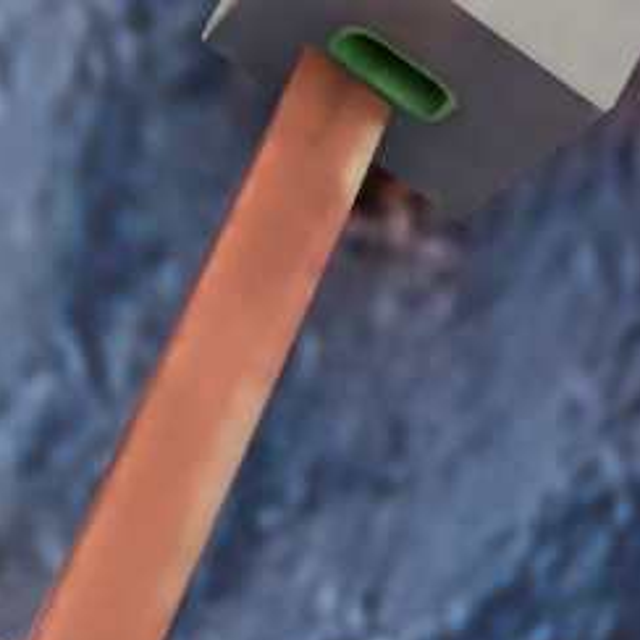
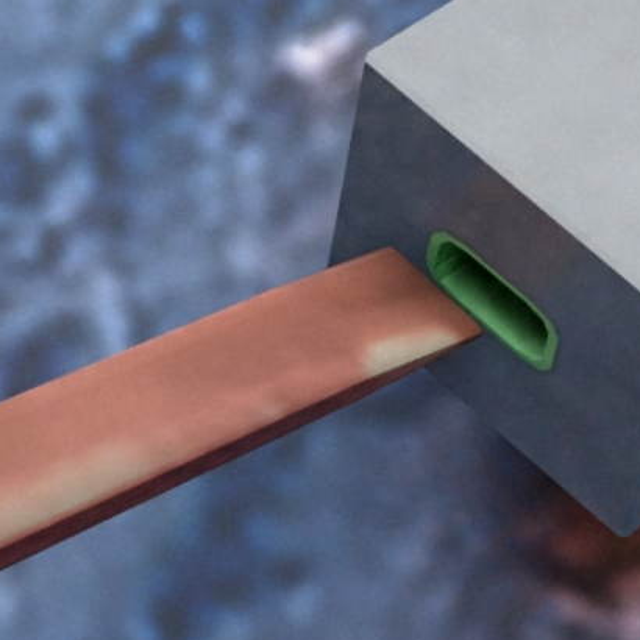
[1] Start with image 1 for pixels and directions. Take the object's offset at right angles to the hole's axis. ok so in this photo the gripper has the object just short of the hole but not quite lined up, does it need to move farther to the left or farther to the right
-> farther to the right
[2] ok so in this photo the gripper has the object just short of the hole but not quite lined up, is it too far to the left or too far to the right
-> too far to the left
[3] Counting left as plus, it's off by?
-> 3 mm
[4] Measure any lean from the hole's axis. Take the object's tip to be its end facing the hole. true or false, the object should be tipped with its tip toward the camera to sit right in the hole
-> true
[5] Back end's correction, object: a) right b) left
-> b
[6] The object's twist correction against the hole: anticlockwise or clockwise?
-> The twist correction is anticlockwise.
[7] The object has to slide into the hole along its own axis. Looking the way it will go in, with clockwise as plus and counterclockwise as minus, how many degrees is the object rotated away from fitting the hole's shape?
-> +2°
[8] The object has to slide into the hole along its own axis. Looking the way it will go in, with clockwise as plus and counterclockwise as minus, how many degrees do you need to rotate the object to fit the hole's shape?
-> -2°
